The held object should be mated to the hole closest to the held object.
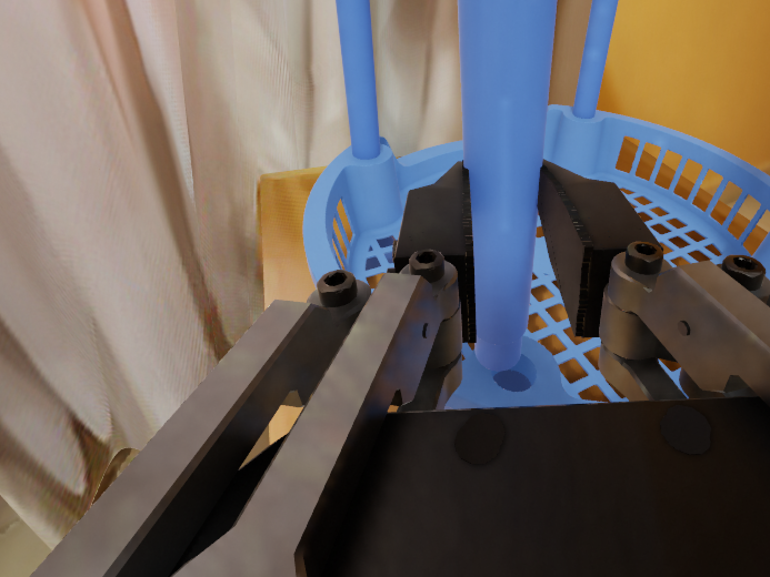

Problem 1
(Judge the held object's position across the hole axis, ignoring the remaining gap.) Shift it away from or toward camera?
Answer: Away
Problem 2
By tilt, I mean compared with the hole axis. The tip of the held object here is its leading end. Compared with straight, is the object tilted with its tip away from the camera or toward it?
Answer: It's tilted with its tip away from the camera.
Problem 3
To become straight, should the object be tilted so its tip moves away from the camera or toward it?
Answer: It should be tilted so its tip moves toward the camera.
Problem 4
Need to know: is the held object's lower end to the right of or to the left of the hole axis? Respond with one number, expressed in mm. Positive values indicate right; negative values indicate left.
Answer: -7.2
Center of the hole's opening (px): (513, 371)
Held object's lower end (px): (497, 351)
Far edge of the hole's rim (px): (515, 352)
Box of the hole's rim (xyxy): [490, 352, 536, 391]
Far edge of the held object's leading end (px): (500, 332)
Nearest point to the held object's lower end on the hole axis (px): (517, 347)
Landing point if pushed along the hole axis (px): (495, 375)
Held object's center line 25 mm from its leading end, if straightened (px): (503, 306)
